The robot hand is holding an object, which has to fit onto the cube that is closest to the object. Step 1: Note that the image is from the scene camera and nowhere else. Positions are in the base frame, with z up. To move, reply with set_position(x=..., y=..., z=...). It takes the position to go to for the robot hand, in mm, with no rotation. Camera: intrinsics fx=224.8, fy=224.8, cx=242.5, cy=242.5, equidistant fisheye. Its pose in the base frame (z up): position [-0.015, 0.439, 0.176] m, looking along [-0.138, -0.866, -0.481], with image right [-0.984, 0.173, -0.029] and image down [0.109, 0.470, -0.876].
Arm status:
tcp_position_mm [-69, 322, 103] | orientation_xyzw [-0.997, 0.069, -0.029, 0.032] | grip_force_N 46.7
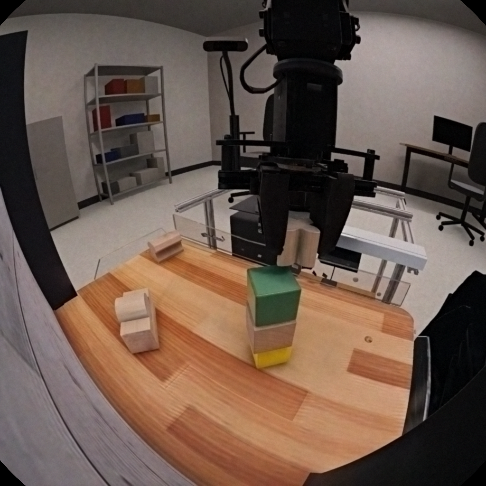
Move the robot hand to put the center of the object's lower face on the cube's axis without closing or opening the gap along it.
set_position(x=-51, y=331, z=103)
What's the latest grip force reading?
46.7 N
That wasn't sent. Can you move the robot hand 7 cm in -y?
set_position(x=-69, y=252, z=103)
